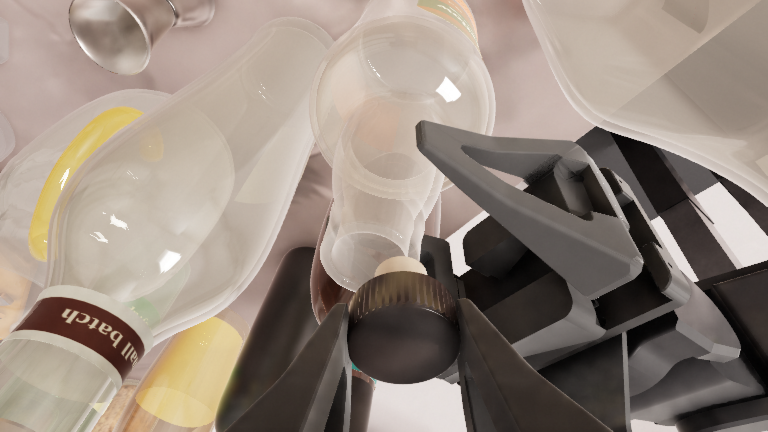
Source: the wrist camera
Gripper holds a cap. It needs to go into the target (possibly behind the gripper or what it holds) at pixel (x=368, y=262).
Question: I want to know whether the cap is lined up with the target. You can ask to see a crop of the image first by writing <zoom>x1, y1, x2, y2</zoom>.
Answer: <zoom>310, 172, 570, 432</zoom>
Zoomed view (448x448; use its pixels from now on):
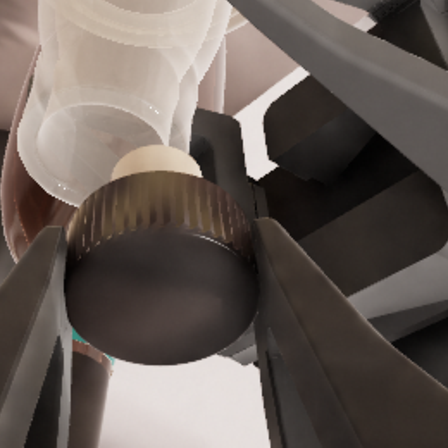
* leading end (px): (156,177)
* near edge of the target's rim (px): (107,107)
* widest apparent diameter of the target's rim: 133 px
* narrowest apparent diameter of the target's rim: 93 px
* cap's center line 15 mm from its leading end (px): (159,240)
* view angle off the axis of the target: 46 degrees
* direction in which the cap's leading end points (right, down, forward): [0.01, -0.52, 0.85]
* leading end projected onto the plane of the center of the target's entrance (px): (157,166)
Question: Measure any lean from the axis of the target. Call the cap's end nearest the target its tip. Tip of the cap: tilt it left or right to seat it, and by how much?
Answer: Right by 6°
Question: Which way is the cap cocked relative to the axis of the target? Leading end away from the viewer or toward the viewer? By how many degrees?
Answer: 8 degrees away
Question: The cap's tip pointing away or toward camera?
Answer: away
